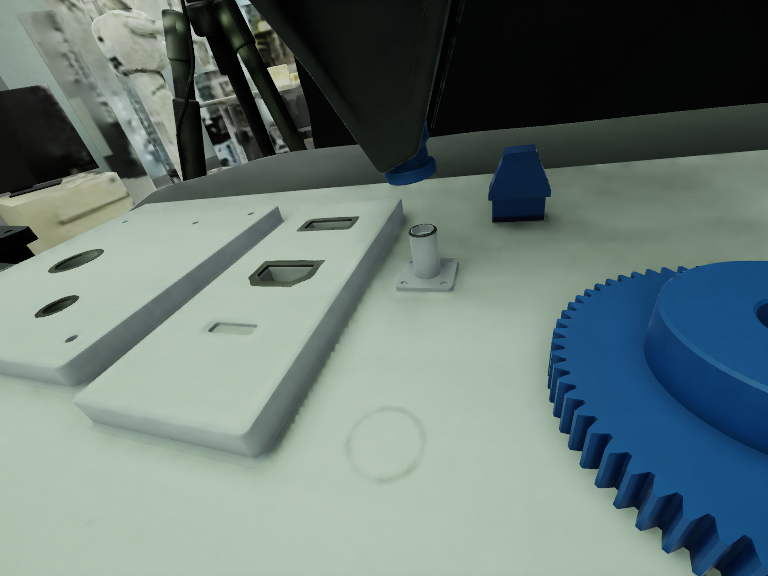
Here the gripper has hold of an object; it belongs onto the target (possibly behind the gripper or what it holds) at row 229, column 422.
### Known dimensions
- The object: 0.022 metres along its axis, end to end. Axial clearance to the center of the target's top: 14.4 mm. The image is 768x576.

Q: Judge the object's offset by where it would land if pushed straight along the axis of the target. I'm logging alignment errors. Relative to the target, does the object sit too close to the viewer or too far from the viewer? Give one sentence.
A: It sits too far from the viewer.

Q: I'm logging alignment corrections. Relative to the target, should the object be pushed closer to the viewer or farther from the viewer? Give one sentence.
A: It should be pushed closer to the viewer.

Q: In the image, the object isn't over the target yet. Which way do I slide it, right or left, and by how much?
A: Right, 1.2 mm

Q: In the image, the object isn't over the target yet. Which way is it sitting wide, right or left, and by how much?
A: Left, 1.2 mm

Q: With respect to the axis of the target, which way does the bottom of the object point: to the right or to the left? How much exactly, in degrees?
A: Right, 4°

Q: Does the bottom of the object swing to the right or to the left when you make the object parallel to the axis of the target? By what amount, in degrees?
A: Left, 4°
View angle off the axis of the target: 65°
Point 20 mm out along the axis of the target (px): [413, 159]
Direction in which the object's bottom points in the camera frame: [0.25, 0.81, 0.54]
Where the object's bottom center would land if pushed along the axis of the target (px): [417, 222]
